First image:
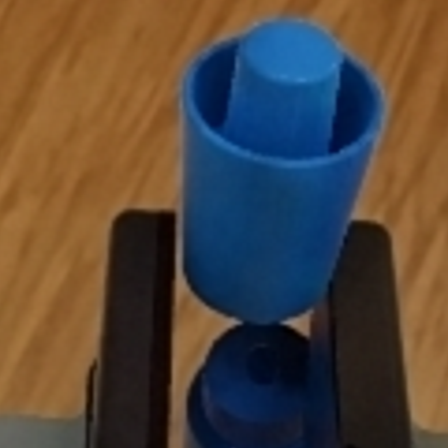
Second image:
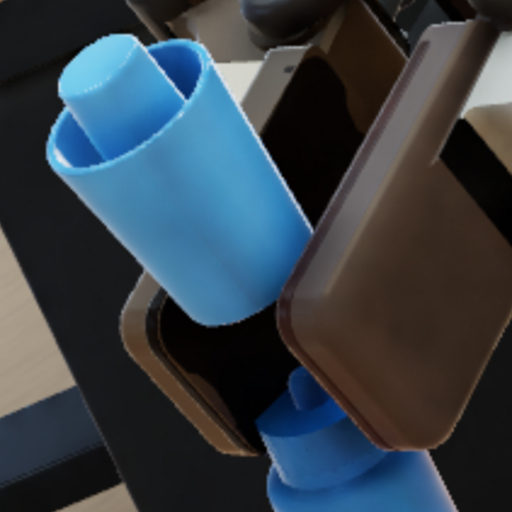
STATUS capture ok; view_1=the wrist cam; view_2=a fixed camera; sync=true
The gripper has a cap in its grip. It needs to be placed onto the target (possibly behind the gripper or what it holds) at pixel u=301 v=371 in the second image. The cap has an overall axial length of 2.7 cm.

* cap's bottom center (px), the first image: [255, 269]
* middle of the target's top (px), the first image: [264, 354]
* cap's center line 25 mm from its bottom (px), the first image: [287, 69]
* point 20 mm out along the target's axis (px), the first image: [274, 248]
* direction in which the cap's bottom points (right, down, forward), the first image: [-0.07, 0.67, 0.73]
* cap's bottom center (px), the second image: [251, 272]
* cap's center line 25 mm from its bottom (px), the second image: [109, 82]
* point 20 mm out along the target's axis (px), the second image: [224, 199]
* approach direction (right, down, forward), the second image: [0.39, 0.81, 0.45]
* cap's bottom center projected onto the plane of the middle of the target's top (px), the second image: [301, 383]
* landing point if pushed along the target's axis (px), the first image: [250, 337]
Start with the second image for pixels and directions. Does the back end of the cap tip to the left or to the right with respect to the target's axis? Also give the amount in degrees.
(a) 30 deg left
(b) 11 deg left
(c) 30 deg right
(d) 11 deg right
b
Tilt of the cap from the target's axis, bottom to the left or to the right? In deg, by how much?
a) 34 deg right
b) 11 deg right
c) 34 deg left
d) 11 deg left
b
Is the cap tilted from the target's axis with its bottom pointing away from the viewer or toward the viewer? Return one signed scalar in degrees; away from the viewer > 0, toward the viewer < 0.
5
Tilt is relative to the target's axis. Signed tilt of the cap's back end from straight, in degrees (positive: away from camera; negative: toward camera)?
-5°
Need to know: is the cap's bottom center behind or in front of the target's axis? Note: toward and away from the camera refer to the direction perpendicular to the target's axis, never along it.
in front
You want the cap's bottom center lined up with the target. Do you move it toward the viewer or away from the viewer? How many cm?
away, 0.25 cm
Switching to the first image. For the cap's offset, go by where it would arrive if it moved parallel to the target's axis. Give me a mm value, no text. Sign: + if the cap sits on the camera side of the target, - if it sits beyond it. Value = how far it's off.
-1.9
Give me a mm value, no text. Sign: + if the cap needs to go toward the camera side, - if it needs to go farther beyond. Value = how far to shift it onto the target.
1.9
